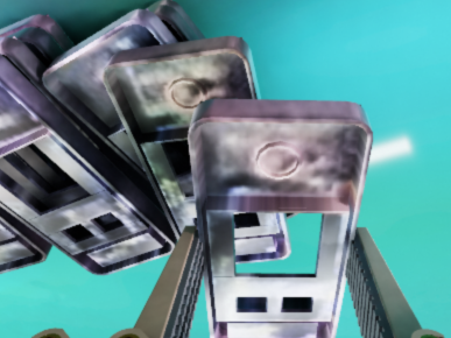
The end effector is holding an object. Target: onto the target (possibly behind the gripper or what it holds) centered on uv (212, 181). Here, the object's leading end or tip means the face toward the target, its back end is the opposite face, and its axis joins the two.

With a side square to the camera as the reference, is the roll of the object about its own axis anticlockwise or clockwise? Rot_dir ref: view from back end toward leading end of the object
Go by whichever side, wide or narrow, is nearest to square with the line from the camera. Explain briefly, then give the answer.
Across its leading end, its midline runs from (206, 233) to (345, 234)
Square to the camera, that would run from (206, 234) to (345, 233)
So it's rolled about 2° clockwise
Answer: Clockwise
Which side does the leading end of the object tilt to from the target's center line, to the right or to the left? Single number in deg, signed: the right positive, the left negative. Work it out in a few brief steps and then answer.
Leading end at (276, 234)
10 mm back along its center line: (276, 255)
If it were straight, that would be at (276, 255)
The difference has a component of 0.1 px to the right
At about 2.62 px/mm, that's 0.1 / 2.62 = 0.0 mm
Its back end leans asin(0.0 / 10) = 0° that way
Answer: 0
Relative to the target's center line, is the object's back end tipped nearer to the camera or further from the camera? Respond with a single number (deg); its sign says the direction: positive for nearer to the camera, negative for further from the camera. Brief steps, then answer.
If it were straight, the object would be seen about 53° from end-on
It's seen about 50° from end-on
Its back end leans 53 - 50 = 3° nearer to the camera, so its leading end points further from the camera
Answer: 3
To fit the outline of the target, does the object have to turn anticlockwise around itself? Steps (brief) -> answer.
Across its leading end, its midline runs from (206, 233) to (345, 234)
Matched to the target, that would run from (208, 241) to (345, 226)
So it's rolled about 10° clockwise
Answer: Yes
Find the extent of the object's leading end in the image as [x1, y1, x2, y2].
[192, 95, 368, 323]
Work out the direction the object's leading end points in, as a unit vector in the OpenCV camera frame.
[-0.02, -0.57, 0.82]
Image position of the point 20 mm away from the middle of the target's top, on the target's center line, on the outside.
(206, 216)
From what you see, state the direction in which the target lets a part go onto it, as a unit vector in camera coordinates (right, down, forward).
[-0.01, -0.61, 0.79]
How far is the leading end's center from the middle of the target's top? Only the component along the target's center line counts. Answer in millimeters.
28.6 mm
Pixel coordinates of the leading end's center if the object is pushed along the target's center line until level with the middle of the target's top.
(276, 181)
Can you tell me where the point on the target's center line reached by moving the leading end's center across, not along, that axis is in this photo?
(204, 234)
